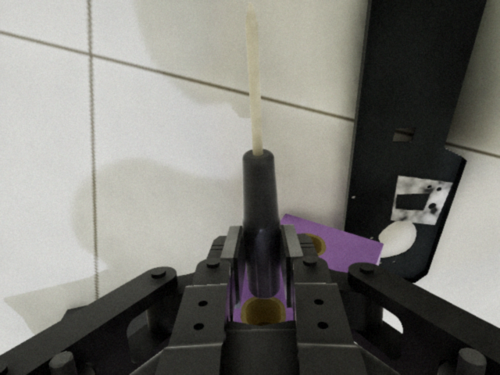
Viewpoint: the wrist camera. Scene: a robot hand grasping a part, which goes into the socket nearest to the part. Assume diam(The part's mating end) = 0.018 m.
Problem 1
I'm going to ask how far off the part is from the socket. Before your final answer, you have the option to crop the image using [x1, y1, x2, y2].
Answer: [200, 180, 370, 350]
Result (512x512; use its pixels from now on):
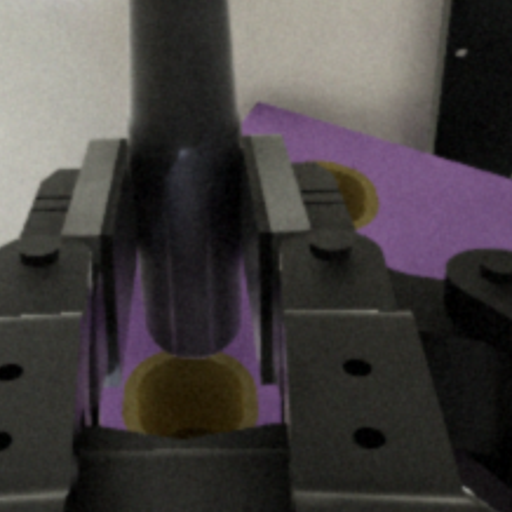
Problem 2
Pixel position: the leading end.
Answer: [193, 327]
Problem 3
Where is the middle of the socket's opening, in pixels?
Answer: [190, 400]
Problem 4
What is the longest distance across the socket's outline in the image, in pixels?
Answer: 110 px
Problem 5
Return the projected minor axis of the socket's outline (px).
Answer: 96 px
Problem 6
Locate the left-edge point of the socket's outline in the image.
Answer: [134, 402]
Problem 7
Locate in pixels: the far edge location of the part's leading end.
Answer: [192, 293]
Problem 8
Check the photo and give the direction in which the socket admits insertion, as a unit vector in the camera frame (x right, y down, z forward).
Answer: [0.05, 0.85, 0.53]
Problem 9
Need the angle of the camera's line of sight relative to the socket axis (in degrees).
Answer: 36 degrees
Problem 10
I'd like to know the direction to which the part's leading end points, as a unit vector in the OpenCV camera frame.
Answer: [0.06, 0.85, 0.53]
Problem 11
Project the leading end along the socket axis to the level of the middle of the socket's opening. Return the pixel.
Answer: [195, 376]
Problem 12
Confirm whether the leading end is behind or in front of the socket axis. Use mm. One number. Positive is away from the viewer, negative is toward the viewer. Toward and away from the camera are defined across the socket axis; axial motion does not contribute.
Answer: 5.2
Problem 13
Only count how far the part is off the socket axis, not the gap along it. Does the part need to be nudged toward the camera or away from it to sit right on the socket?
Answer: Toward it
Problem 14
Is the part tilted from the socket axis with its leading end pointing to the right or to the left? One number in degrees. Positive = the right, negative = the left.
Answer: 0
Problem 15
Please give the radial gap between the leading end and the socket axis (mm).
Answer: 5.4 mm
